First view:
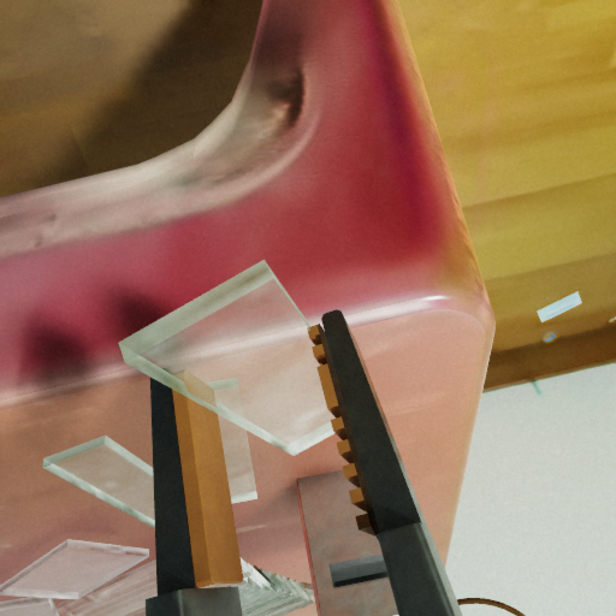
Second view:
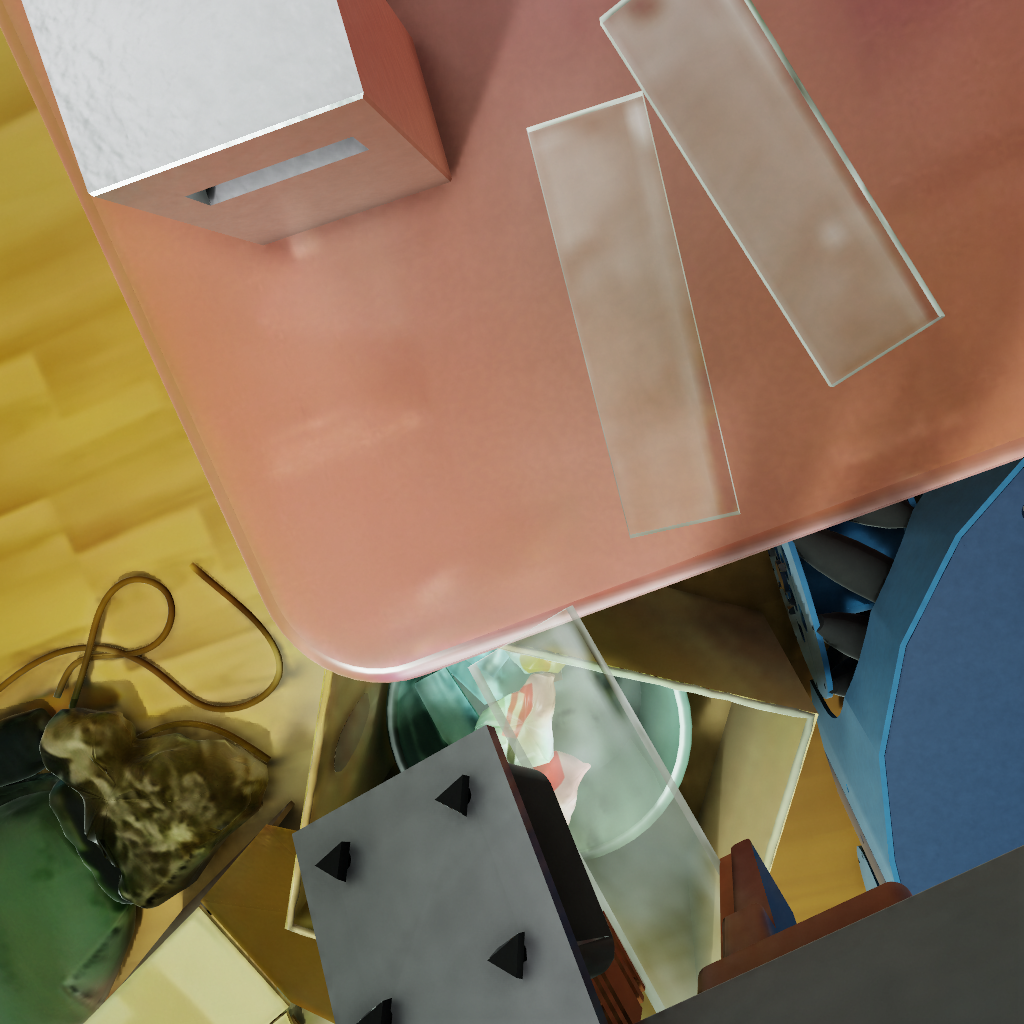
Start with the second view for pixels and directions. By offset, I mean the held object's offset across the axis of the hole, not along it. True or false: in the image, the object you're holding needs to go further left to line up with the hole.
True
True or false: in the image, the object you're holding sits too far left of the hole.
False
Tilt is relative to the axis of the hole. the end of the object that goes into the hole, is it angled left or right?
left
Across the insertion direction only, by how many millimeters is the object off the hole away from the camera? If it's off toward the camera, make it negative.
+9.2 mm
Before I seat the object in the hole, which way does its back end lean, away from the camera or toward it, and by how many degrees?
Toward the camera, by 19 degrees.
